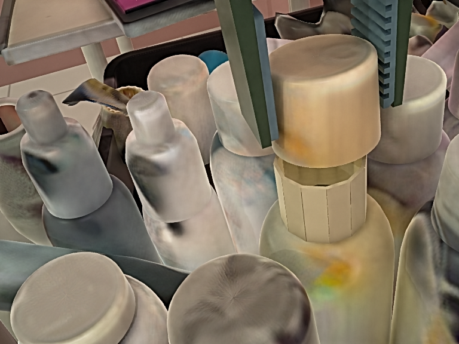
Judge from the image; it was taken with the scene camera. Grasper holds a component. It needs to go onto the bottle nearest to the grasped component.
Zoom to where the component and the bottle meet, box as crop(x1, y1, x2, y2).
crop(210, 10, 420, 220)
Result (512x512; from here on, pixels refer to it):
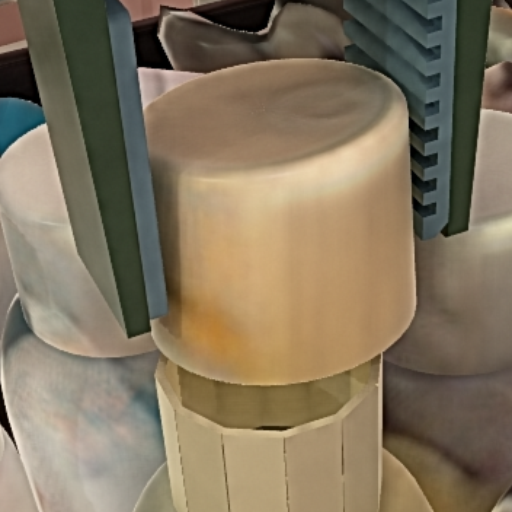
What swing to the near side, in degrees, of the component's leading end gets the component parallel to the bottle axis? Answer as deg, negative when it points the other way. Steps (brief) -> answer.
If it were straight, the component would be seen about 51° from end-on
It's seen about 58° from end-on
Its rear end leans 58 - 51 = 7° to the far side, so its leading end points to the near side
Answer: -7
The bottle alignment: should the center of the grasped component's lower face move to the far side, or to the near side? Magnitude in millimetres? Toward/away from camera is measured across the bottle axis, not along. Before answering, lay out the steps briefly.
Leading end at (280, 311), bottle at (267, 359)
Gap along the axis ≈ 4.3 mm
Pushed straight on, it lands at (281, 333)
Its miss has a component of 25.4 px to the far side
Scale that way ≈ 4.26 px/mm
Offset = 25.4 / 4.26 = 6.0 mm
Answer: 6.0 mm to the near side
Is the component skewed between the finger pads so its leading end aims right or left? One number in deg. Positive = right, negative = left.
0
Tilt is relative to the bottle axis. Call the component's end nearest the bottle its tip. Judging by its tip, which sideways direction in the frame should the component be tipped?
Left
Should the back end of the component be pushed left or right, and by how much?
Right, 2°
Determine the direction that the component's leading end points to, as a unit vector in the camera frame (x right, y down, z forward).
[0.19, 0.81, 0.56]
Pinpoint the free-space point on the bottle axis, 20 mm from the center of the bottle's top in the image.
(259, 251)
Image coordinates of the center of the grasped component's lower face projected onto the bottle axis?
(265, 337)
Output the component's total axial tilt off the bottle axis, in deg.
7
